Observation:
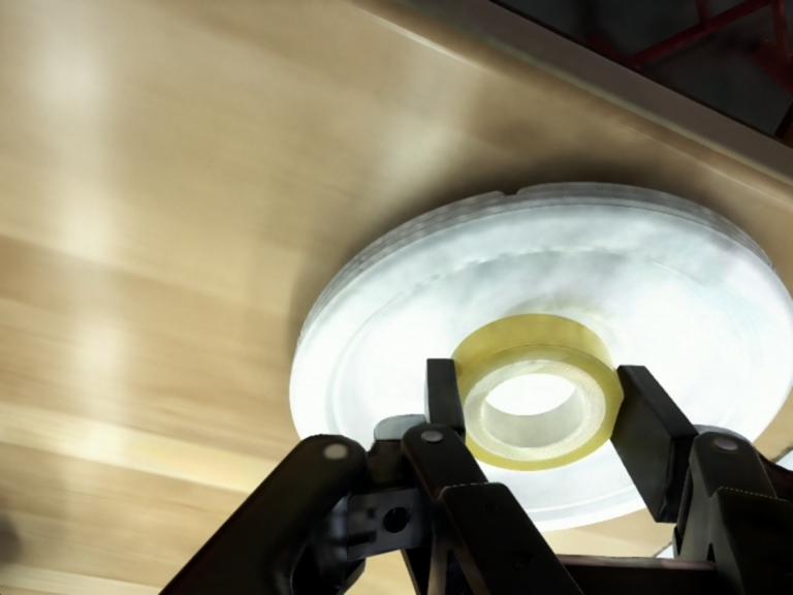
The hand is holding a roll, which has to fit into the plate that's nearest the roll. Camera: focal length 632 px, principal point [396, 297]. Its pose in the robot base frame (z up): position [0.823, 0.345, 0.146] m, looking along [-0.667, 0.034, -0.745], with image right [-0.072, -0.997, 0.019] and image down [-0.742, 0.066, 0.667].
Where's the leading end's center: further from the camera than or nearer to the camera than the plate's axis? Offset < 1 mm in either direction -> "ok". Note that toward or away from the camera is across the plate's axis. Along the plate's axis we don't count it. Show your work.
Leading end at [527, 379], plate at [535, 413]
Gap along the axis ≈ 8.3 mm
Pushed straight in, it lands at [522, 357]
Its miss has a component of 57.4 px nearer to the camera
Scale that way ≈ 2.13 px/mm
Offset = 57.4 / 2.13 = 26.9 mm
Final answer: Nearer
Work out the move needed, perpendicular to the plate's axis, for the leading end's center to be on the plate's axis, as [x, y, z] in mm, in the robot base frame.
[-26.4, -5.6, 0.0]
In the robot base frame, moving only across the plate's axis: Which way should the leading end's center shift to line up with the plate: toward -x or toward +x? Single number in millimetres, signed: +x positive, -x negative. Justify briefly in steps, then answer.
Move to the right ≈ 0.0 mm, along [0.21, -0.98, 0.00]
Move further from the camera ≈ 27.0 mm, along [-0.98, -0.21, 0.00]
x: 0.0 × 0.21 + 27.0 × -0.98 = -26.5 mm
Final answer: -26.5
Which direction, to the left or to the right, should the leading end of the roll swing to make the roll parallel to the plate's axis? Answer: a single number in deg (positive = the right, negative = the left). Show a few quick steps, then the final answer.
Leading end at [527, 379]
10 mm back along its center line: [532, 405]
If it were straight, that would be at [534, 408]
The difference has a component of 1.0 px to the left
At about 3.86 px/mm, that's 1.0 / 3.86 = 0.3 mm
Its tail end leans asin(0.3 / 10) = 2° that way, so its leading end points to the right
Final answer: -2
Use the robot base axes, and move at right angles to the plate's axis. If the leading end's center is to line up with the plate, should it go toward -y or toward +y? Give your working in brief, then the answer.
Move to the right ≈ 0.0 mm, along [0.21, -0.98, 0.00]
Move further from the camera ≈ 27.0 mm, along [-0.98, -0.21, 0.00]
y: 0.0 × -0.98 + 27.0 × -0.21 = -5.7 mm
Final answer: -y
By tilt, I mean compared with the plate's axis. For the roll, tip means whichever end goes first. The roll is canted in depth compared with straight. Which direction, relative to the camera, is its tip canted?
Away from the camera
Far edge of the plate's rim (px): [558, 516]
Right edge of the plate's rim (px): [758, 371]
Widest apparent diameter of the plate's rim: 435 px
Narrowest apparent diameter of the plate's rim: 267 px
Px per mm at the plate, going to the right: 3.2
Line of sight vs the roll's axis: 43°
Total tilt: 8°
